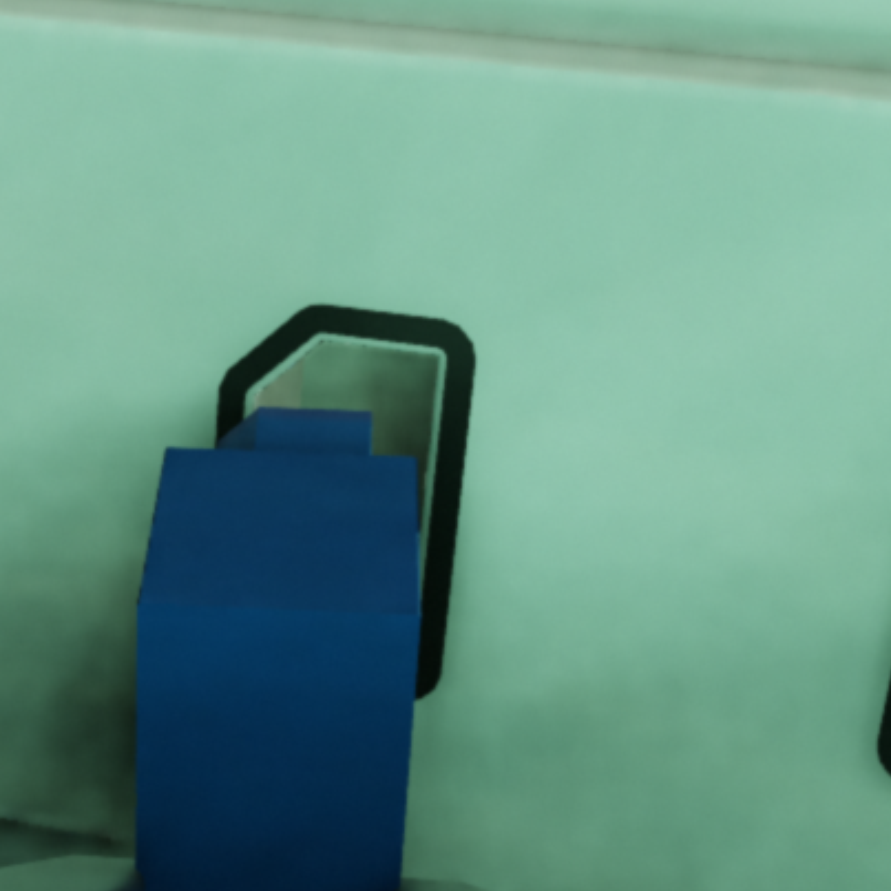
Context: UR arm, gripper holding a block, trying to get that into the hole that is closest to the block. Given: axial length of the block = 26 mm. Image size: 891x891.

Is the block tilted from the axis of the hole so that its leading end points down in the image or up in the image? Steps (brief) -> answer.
Leading end at x=289, y=550
20 mm back along its center line: x=275, y=744
If it were straight, that would be at x=183, y=695
The difference has a component of 41.1 px down in the image
At about 19.32 px/mm, that's 41.1 / 19.32 = 2.1 mm
Its rear end leans asin(2.1 / 20) = 6° that way, so its leading end points up in the image
Answer: Up

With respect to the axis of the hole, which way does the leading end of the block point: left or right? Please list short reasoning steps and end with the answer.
Leading end at x=289, y=550
20 mm back along its center line: x=275, y=744
If it were straight, that would be at x=183, y=695
The difference has a component of 89.7 px right
At about 20.69 px/mm, that's 89.7 / 20.69 = 4.3 mm
Its rear end leans asin(4.3 / 20) = 12° that way, so its leading end points left
Answer: Left

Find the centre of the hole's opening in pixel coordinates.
x=333, y=504

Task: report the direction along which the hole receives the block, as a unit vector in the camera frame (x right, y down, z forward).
[0.31, -0.43, 0.85]

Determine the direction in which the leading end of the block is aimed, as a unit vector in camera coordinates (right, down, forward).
[0.10, -0.54, 0.83]

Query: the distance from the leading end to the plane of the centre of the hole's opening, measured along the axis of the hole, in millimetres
8.5 mm

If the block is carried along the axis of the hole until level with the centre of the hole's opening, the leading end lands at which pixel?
x=326, y=500

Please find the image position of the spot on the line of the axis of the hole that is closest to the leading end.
x=296, y=555
